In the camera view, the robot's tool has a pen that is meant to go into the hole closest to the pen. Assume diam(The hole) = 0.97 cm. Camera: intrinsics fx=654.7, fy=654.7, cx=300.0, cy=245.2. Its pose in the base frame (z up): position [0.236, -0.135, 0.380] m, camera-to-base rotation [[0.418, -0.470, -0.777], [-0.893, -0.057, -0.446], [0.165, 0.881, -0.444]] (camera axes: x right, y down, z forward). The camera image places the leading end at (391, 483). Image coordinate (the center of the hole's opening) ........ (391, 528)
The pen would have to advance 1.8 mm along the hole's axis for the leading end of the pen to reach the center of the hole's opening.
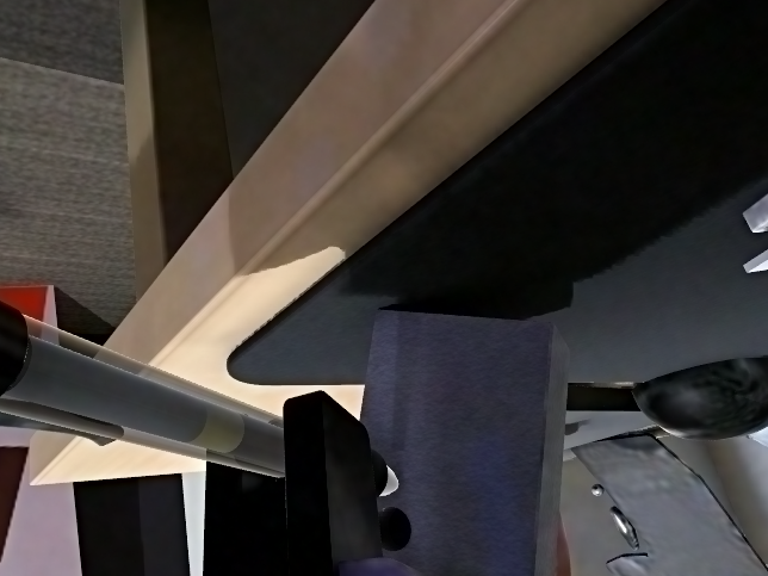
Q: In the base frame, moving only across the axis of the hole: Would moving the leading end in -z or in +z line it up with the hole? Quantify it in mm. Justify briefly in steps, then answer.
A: Move down in the image ≈ 10.1 mm, along [-0.15, 0.12, 0.98]
Move away from the camera ≈ 1.1 mm, along [-0.78, 0.59, -0.19]
z: 10.1 × 0.98 + 1.1 × -0.19 = 9.7 mm
=> +z, 9.7 mm
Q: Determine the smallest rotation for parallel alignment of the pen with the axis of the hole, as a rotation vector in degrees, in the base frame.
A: [3, -2, 1]
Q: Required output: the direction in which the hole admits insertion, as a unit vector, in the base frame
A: [-0.61, -0.80, 0.00]
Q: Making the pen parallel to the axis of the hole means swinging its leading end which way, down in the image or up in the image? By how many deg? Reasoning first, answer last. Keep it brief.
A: Leading end at (391, 483)
50 mm back along its center line: (296, 453)
If it were straight, that would be at (294, 475)
The difference has a component of 21.9 px up in the image
At about 5.89 px/mm, that's 21.9 / 5.89 = 3.7 mm
Its rear end leans asin(3.7 / 50) = 4° that way, so its leading end points down in the image
=> up, 4°
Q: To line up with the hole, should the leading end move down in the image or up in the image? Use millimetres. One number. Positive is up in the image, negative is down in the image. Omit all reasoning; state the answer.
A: -10.1
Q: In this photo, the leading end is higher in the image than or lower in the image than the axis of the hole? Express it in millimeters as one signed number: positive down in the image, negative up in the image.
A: -10.1
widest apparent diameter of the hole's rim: 45 px
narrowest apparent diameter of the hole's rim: 38 px
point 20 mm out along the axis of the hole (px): (359, 531)
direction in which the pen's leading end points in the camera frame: [0.45, 0.40, 0.80]
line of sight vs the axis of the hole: 20°
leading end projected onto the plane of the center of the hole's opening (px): (393, 483)
